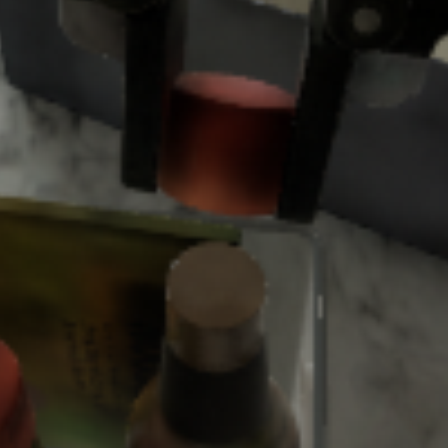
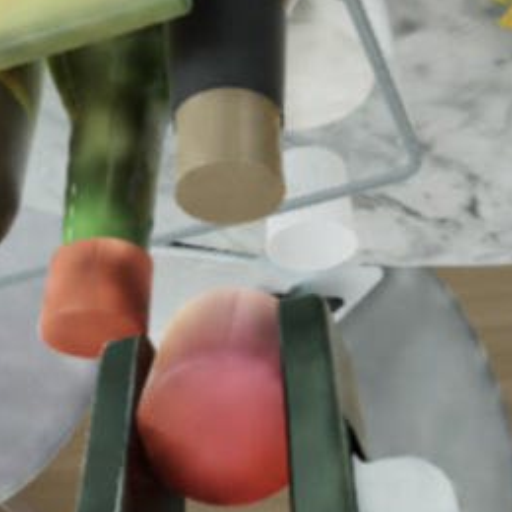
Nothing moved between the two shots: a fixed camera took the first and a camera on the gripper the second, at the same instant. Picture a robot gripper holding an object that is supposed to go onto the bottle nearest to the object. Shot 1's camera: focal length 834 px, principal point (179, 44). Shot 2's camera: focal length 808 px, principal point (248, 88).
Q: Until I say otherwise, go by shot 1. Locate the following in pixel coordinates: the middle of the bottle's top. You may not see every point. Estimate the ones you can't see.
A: (216, 283)
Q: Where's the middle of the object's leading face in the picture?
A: (220, 189)
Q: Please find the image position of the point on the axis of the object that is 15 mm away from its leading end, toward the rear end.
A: (234, 113)
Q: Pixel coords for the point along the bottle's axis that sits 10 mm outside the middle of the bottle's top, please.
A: (216, 256)
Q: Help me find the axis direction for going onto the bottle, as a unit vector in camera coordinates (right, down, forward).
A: [0.02, 0.75, 0.66]
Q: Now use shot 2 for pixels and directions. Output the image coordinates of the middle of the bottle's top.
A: (229, 194)
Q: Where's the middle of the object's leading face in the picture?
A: (236, 355)
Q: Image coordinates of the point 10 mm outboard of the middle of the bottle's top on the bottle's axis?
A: (230, 240)
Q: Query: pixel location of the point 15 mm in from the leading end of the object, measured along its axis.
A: (228, 416)
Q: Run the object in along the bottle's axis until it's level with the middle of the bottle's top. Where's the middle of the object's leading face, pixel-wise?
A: (233, 193)
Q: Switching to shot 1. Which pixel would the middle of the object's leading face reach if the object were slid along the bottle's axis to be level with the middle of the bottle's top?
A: (219, 283)
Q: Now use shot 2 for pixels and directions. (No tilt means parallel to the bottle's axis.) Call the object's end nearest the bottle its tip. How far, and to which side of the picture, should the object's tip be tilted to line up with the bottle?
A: 5° to the left
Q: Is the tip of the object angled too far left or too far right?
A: Too far right
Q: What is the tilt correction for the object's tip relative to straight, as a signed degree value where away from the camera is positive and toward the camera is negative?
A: -32°
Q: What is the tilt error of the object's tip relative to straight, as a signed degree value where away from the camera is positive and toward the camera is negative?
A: +32°
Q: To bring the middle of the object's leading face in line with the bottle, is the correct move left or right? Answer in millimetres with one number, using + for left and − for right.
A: 0.7
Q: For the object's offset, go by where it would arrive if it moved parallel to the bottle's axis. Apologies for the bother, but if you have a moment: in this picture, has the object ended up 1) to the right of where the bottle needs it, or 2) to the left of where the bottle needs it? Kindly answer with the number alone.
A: 1
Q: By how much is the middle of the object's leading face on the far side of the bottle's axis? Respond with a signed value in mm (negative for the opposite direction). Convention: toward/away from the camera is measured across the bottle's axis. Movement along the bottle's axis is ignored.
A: -0.3
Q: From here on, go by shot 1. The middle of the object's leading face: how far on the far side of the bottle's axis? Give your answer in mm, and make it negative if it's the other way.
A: -0.1
